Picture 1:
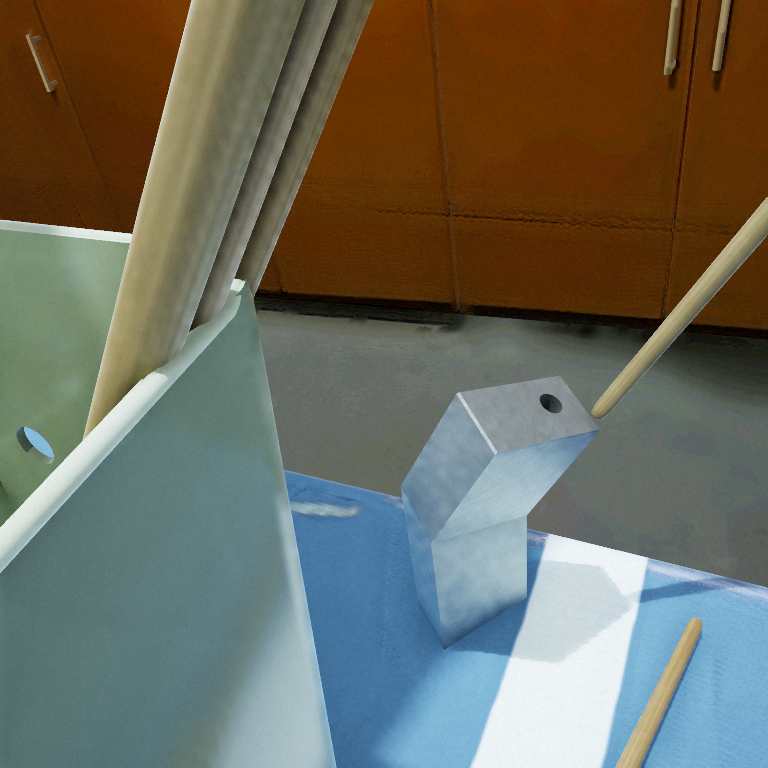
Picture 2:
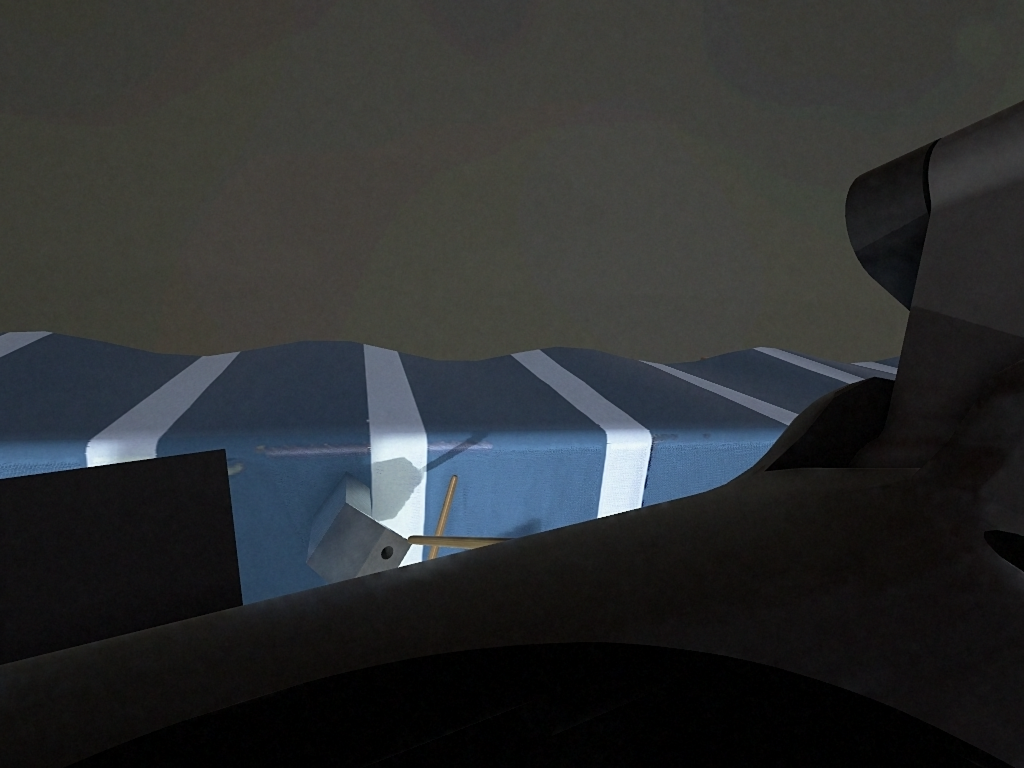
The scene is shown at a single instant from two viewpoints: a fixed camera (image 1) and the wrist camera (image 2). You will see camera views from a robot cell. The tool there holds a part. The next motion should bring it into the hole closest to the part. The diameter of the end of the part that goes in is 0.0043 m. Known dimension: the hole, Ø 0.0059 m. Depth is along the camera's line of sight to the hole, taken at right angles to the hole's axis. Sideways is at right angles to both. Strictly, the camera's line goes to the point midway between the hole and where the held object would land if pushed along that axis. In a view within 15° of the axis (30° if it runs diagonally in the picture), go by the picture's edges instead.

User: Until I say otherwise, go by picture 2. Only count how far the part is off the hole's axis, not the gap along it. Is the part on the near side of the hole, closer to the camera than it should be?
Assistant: No
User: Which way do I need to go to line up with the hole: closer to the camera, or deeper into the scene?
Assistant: Closer to the camera.
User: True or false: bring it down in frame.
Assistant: True
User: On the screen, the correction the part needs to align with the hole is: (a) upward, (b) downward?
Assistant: (b) downward
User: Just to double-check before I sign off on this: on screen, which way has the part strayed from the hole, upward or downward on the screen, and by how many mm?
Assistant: Upward, 10 mm
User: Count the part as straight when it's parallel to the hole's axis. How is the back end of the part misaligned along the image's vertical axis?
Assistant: Tilted up
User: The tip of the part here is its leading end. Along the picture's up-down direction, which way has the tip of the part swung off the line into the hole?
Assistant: Downward
